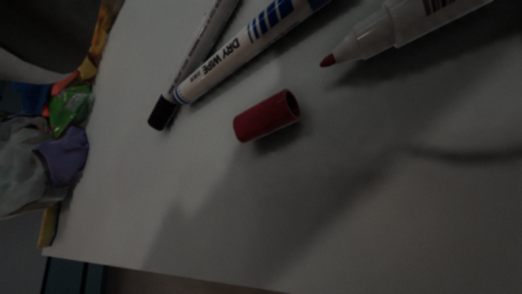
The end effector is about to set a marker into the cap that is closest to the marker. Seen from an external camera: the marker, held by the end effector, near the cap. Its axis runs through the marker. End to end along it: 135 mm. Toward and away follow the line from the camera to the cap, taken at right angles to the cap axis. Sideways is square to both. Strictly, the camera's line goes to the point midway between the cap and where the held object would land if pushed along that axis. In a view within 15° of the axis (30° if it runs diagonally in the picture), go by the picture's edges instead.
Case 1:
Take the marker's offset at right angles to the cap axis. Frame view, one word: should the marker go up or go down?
down

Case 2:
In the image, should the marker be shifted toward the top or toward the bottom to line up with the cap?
Toward the bottom

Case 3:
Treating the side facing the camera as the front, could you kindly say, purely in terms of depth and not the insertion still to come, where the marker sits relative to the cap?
Behind it
